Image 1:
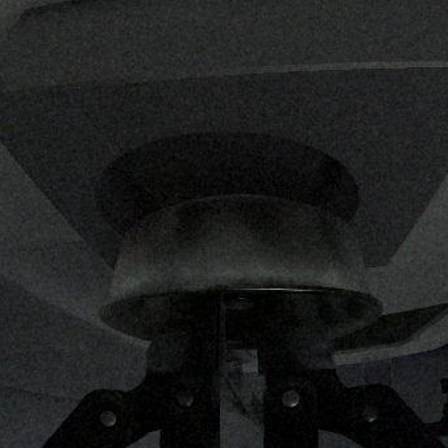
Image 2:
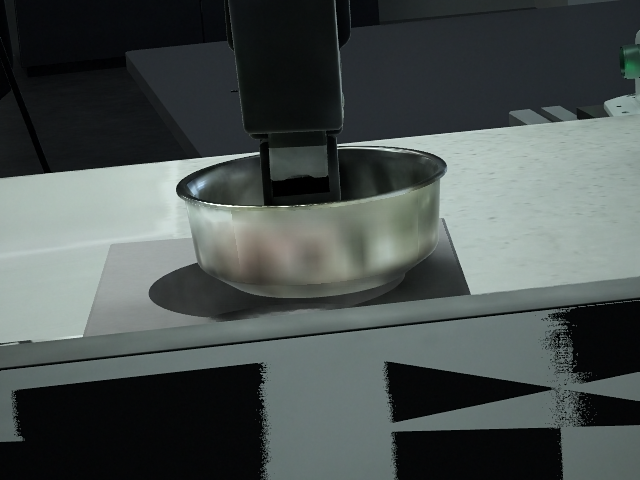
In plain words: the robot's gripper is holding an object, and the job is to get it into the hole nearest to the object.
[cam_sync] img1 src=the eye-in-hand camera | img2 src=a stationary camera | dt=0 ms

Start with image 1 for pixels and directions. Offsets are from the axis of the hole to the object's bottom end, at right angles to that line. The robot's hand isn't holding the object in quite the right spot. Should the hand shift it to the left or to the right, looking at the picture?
It should shift it to the left.
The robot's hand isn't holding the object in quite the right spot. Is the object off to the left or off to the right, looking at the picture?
It's off to the right.
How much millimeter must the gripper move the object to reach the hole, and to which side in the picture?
3.8 mm to the left
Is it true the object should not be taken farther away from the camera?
Yes
